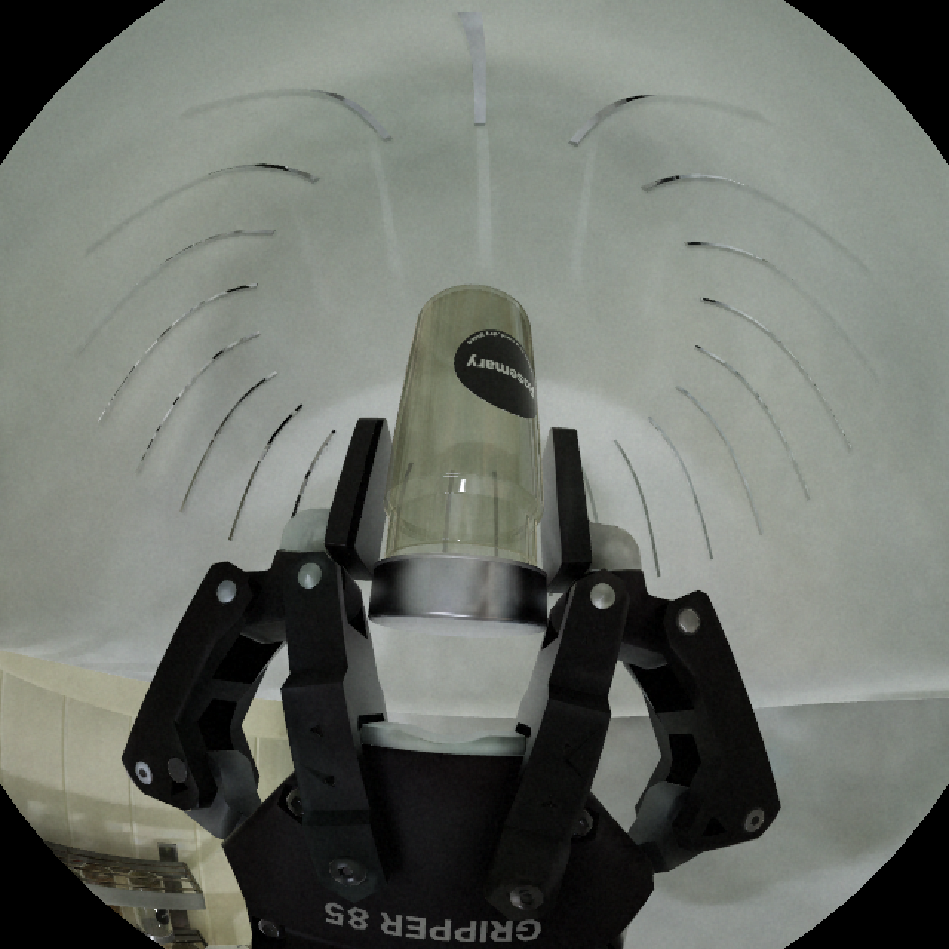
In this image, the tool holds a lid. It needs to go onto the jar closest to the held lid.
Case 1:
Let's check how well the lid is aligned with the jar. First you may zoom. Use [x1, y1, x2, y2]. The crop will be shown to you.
[340, 460, 620, 740]
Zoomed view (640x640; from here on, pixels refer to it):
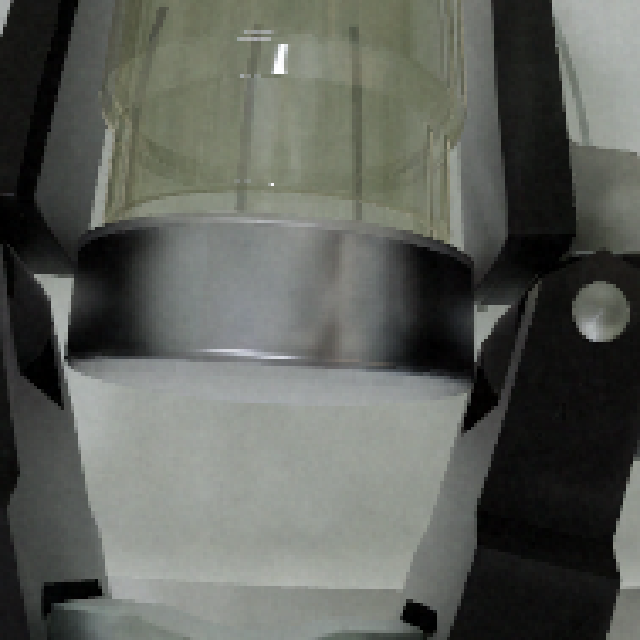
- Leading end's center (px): (275, 268)
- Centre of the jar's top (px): (276, 243)
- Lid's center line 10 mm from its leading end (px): (270, 355)
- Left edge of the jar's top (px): (103, 231)
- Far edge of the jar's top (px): (274, 282)
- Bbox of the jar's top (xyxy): [102, 186, 451, 282]
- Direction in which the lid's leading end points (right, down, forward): [0.04, -0.88, 0.48]
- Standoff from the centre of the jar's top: 2.3 mm
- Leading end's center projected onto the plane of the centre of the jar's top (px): (276, 248)

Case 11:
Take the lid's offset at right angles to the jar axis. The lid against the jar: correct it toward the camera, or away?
toward the camera

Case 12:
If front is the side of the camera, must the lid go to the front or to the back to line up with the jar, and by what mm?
To the front, 2.1 mm.

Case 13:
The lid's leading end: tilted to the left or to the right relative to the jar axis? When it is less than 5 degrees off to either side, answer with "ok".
ok
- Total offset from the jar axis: 2.1 mm
